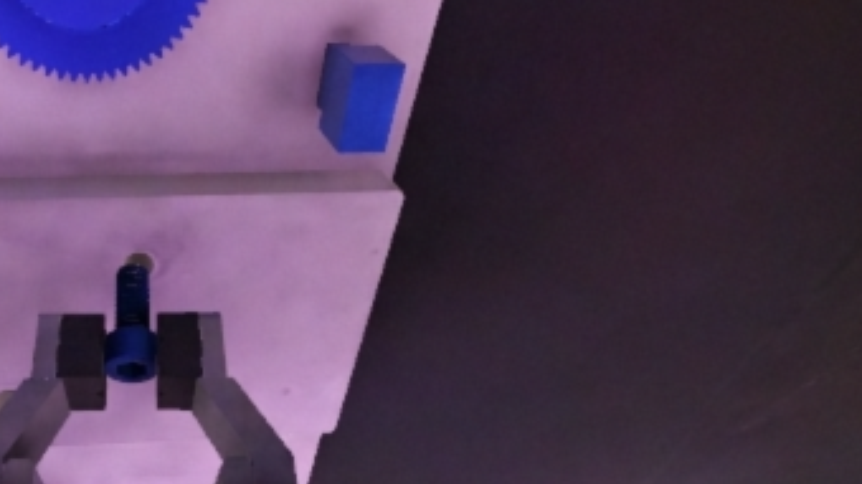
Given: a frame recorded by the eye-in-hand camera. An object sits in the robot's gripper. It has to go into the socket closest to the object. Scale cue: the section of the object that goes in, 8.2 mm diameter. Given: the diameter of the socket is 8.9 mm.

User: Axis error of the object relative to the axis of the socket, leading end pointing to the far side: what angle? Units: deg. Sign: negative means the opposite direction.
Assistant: -15.2
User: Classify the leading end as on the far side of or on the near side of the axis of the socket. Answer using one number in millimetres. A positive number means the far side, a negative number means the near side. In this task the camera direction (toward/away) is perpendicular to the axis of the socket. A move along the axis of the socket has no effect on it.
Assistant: -14.6
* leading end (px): (132, 272)
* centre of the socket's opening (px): (139, 265)
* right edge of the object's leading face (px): (149, 272)
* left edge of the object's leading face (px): (115, 273)
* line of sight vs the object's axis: 51.2°
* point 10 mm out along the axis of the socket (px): (140, 285)
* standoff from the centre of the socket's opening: 23.6 mm
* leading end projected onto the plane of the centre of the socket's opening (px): (129, 223)
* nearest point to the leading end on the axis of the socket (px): (143, 316)
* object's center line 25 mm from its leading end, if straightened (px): (137, 340)
